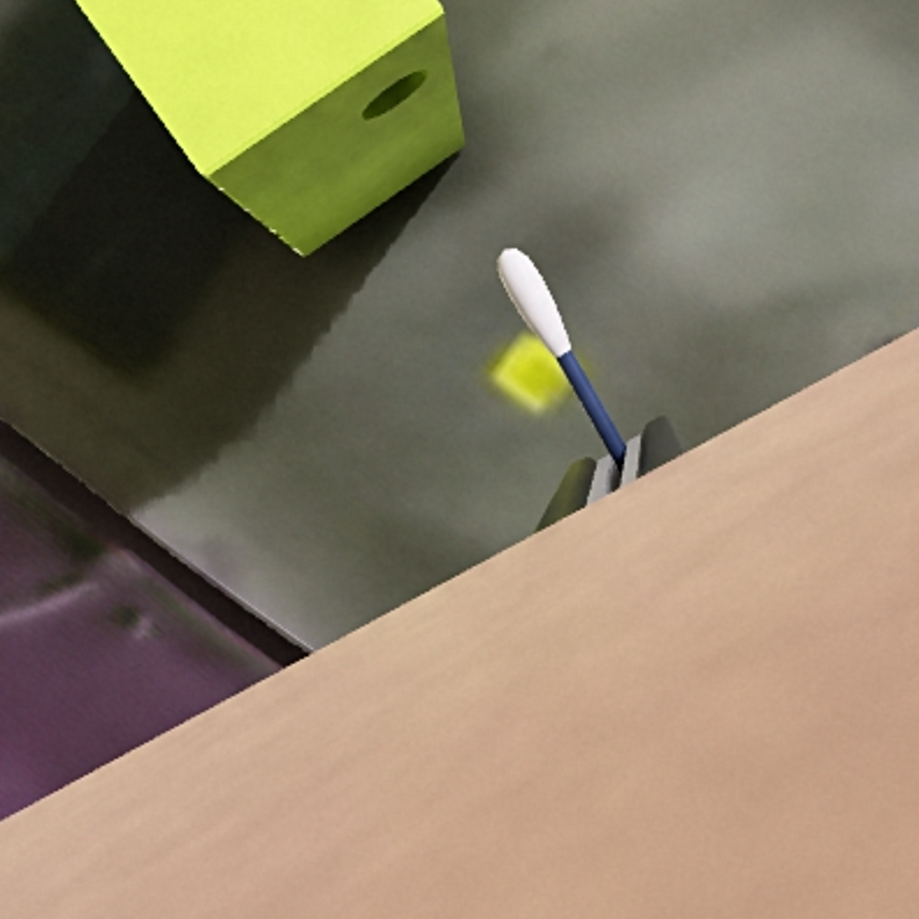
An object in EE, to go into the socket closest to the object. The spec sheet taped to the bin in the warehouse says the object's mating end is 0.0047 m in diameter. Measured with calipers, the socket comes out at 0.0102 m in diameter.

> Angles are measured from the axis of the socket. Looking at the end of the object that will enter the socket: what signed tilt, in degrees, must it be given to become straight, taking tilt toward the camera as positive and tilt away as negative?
-6°

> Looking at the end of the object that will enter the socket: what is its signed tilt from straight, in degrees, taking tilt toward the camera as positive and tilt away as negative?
6°

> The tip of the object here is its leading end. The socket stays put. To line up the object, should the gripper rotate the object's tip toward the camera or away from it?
Rotate the tip 6° away from the camera.

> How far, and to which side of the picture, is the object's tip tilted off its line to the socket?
6° to the right

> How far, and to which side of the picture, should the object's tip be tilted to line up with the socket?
6° to the left

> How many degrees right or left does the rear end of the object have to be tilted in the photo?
6° right.

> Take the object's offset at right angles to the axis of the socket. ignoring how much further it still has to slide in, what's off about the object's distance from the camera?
it's too far
